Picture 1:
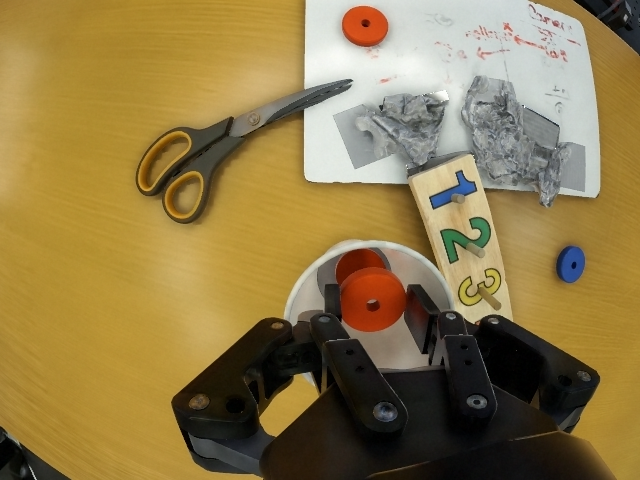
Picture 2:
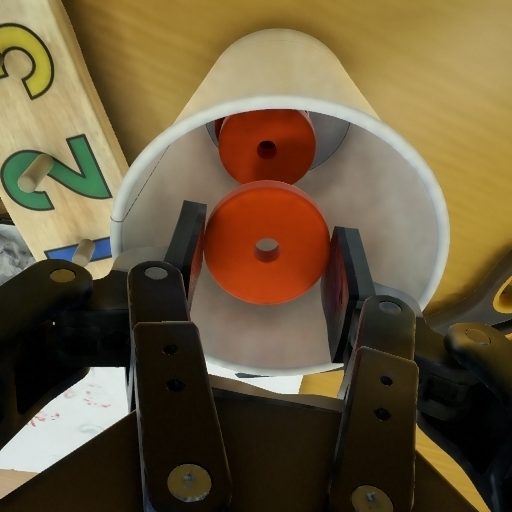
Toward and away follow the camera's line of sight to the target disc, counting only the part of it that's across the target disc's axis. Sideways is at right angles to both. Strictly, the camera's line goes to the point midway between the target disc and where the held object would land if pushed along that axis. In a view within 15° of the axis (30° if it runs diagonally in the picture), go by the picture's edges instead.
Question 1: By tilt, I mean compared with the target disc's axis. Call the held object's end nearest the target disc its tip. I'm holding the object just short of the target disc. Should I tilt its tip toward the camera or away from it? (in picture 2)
Toward the camera.
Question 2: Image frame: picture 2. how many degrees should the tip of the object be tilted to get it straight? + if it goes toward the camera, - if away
+12.2°
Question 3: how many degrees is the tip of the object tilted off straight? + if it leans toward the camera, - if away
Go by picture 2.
-12.2°
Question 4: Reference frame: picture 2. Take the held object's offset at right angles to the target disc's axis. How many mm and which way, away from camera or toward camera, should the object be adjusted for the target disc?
2.1 mm toward the camera.
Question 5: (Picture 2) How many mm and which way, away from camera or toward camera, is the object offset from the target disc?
2.1 mm away from the camera.
